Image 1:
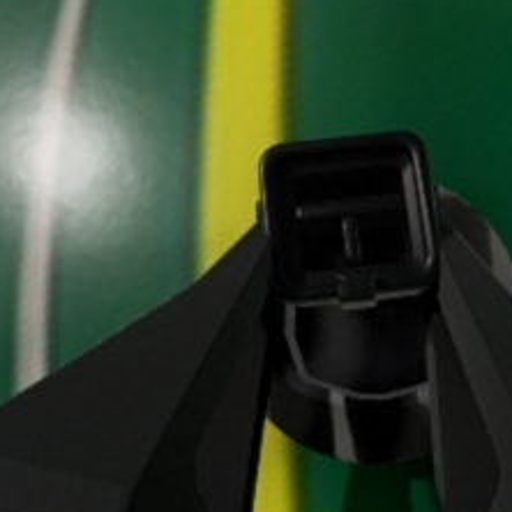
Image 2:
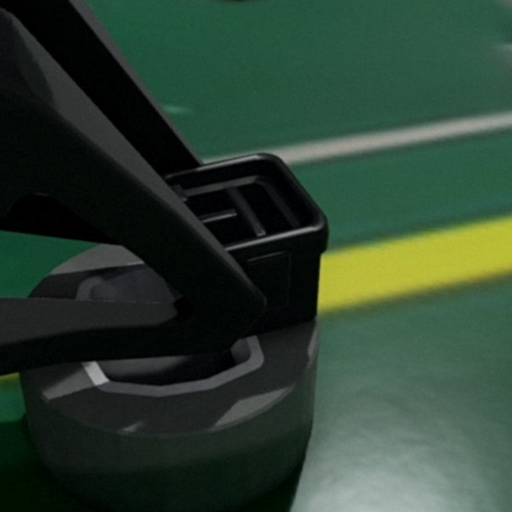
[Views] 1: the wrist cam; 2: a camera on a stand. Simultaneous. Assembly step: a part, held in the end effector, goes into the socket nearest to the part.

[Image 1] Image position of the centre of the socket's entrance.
(374, 314)

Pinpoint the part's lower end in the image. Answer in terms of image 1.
(352, 239)

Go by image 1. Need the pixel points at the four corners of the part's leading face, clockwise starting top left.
(282, 185), (410, 172), (427, 293), (292, 308)

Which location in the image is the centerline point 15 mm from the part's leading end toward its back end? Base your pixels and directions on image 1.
(350, 223)

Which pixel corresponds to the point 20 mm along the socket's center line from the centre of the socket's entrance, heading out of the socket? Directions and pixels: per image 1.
(375, 306)

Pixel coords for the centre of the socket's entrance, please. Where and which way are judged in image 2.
(167, 321)

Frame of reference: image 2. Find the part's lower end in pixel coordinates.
(237, 294)

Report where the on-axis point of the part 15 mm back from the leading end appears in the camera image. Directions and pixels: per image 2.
(237, 236)

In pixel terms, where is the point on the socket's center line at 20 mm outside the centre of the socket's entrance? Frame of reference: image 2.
(163, 242)

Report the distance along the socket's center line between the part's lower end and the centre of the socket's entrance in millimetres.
0.4 mm

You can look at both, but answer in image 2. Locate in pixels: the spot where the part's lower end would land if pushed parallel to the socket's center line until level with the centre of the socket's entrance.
(237, 296)

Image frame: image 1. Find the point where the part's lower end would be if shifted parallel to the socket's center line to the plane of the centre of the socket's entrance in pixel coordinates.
(352, 239)

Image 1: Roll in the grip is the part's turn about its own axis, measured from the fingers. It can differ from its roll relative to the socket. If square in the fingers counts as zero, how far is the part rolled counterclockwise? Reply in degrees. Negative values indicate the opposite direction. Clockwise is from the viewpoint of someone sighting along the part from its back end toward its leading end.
9

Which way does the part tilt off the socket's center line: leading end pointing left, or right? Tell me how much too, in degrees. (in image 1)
1° right

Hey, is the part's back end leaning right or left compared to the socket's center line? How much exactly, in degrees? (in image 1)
1° left

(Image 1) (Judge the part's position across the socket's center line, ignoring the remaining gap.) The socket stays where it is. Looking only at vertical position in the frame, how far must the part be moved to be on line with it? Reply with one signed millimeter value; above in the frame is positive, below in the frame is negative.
-15.5 mm

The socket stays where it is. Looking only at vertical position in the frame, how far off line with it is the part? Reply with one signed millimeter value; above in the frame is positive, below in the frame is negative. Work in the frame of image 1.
+15.5 mm

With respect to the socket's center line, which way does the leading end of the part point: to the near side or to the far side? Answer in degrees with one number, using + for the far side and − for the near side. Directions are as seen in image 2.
-1
